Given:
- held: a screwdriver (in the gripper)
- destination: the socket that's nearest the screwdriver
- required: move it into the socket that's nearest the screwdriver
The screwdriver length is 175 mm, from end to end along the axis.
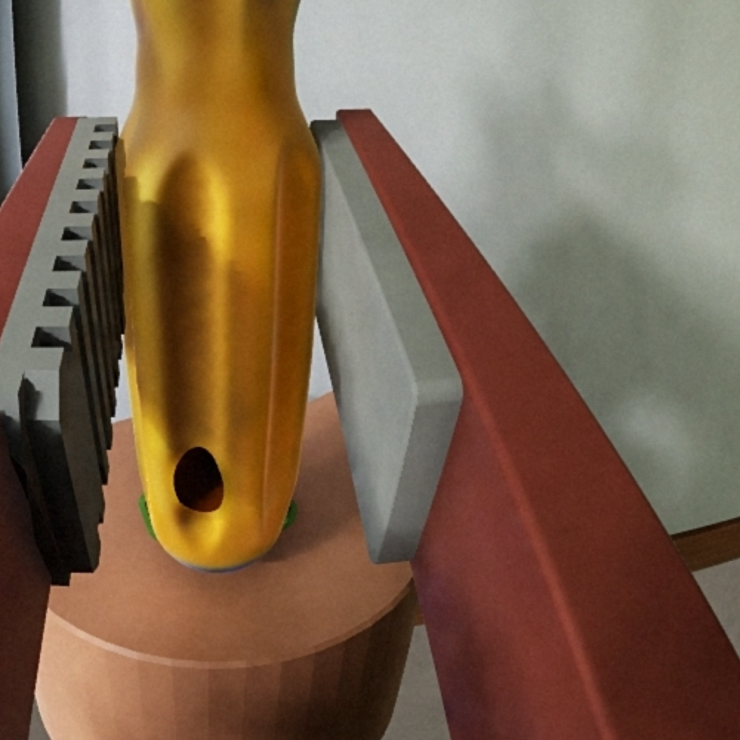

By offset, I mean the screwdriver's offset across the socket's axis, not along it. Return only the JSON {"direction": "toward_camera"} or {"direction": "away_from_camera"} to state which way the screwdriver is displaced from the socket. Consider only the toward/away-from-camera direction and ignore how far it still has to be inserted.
{"direction": "toward_camera"}

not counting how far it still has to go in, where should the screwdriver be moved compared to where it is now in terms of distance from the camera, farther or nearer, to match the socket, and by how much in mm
farther, 12.2 mm

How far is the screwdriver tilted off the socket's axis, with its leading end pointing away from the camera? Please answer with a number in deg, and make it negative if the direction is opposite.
7

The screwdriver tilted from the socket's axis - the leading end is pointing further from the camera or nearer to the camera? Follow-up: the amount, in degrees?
Further, 7°

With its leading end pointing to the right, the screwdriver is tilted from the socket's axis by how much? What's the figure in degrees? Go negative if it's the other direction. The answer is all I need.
0

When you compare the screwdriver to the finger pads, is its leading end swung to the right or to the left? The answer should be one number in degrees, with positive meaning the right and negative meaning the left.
-1
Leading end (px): [217, 542]
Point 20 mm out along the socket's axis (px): [216, 391]
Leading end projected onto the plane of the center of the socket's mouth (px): [217, 558]
